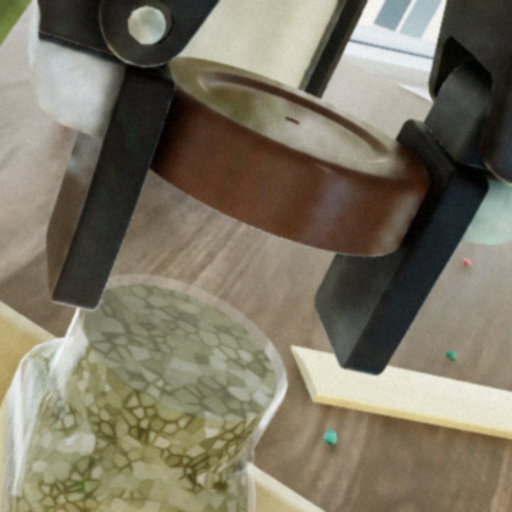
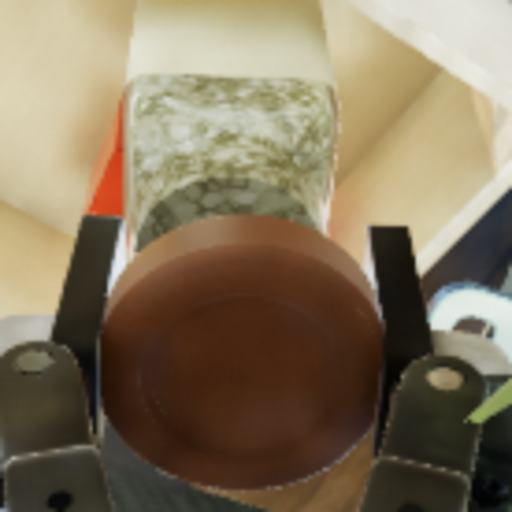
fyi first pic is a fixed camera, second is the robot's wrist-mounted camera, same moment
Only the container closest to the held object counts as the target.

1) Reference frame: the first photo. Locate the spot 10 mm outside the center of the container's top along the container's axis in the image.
(210, 294)
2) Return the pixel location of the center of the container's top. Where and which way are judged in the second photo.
(228, 259)
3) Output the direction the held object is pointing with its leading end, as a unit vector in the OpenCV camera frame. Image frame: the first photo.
[-0.36, 0.83, 0.43]
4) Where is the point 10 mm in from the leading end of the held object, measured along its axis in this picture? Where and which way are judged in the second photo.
(242, 373)
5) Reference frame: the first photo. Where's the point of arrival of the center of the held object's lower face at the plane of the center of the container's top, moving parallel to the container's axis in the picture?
(194, 324)
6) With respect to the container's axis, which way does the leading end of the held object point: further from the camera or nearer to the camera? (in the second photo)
Further
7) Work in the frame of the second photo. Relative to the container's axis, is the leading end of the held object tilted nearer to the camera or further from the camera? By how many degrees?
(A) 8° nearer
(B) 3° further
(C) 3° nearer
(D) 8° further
D
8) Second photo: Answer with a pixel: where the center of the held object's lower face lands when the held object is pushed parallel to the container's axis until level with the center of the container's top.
(241, 234)
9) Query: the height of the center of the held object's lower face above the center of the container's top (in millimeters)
27.8
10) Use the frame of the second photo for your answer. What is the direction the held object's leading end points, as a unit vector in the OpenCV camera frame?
[0.00, -0.48, 0.88]
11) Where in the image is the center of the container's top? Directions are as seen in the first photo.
(186, 342)
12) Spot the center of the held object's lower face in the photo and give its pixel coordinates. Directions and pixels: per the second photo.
(241, 337)
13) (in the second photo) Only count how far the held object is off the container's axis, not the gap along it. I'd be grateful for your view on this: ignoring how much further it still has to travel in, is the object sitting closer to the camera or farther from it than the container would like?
closer
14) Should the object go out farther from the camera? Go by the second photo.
Yes
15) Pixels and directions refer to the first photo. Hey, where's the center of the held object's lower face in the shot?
(263, 185)
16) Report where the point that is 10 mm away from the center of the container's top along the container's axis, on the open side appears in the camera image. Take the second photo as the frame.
(228, 294)
